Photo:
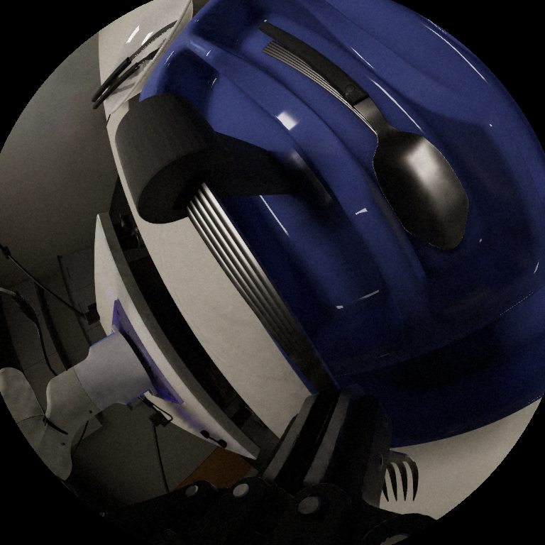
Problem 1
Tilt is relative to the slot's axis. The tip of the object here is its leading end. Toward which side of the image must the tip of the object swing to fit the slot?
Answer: Right
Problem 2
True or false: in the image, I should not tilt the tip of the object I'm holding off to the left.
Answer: True
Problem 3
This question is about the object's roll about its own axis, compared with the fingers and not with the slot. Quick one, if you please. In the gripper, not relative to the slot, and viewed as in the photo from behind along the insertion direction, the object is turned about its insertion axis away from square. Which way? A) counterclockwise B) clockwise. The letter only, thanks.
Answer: A
